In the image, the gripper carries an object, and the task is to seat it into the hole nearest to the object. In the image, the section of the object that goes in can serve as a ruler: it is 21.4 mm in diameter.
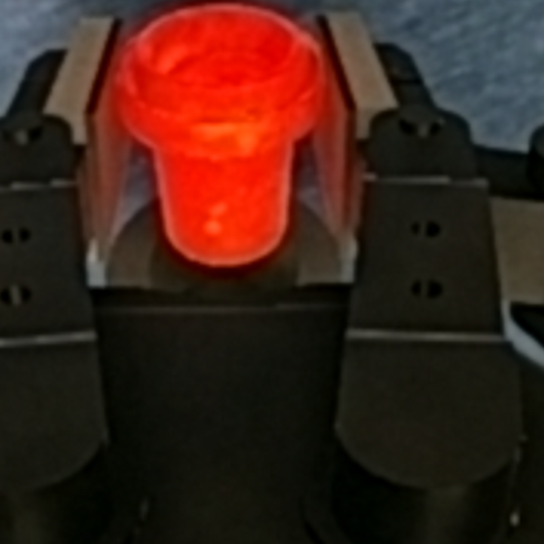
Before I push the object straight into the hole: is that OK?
No. Tilt the object's back end 11 degrees nearer to the camera, pivoting on its leading end. Then guide it straight in.
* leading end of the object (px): (226, 231)
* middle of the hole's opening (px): (223, 266)
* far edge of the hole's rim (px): (221, 209)
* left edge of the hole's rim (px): (147, 269)
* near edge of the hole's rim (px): (226, 329)
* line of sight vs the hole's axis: 36 degrees
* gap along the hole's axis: 9 mm
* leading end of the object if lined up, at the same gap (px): (222, 233)
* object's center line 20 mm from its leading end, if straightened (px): (223, 148)
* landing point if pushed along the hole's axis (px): (227, 264)
